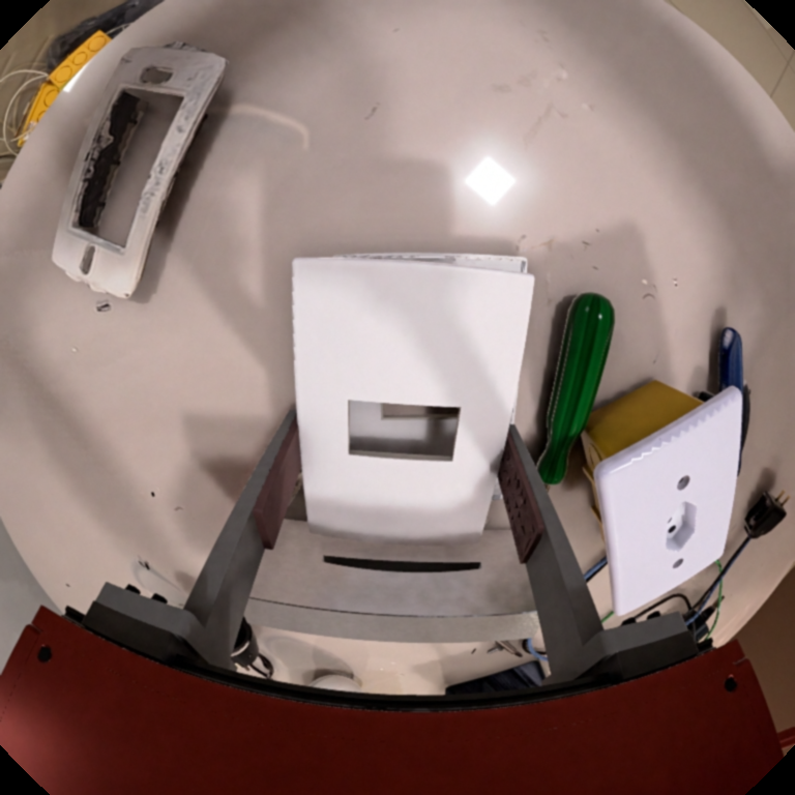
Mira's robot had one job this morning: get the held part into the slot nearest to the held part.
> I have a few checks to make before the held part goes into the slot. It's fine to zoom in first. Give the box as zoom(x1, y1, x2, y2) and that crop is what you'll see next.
zoom(150, 220, 590, 660)
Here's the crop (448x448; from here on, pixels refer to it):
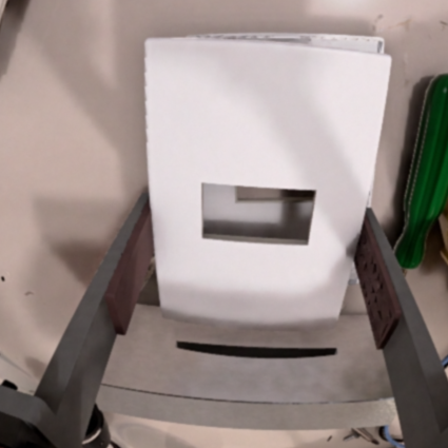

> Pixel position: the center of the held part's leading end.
(248, 326)

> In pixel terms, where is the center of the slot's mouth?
(256, 352)

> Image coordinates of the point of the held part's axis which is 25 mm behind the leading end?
(251, 285)

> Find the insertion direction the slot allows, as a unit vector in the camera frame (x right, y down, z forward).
[-0.04, 0.93, 0.37]

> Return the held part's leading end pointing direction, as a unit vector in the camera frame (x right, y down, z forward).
[-0.06, 0.91, 0.41]

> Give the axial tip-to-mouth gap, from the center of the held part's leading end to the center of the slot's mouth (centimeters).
2.05

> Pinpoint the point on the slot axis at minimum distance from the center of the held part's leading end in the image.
(258, 323)

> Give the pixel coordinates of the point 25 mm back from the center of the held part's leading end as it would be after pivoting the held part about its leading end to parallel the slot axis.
(250, 283)

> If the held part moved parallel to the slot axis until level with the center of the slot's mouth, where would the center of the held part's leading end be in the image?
(247, 355)

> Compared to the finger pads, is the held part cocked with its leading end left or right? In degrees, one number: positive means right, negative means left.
0

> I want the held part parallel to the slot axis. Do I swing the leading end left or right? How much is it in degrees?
1° right

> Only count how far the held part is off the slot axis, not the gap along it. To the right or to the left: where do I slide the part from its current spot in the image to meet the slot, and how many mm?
To the right, 4.6 mm

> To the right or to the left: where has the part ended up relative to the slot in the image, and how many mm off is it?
To the left, 4.6 mm

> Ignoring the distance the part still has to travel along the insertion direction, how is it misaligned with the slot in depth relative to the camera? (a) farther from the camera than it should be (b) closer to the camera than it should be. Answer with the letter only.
b

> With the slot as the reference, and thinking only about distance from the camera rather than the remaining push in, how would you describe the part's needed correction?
Further from the camera

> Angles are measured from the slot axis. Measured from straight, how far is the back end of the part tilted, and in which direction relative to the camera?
3°, toward the camera

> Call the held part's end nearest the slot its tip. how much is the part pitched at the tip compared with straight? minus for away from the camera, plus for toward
-3°
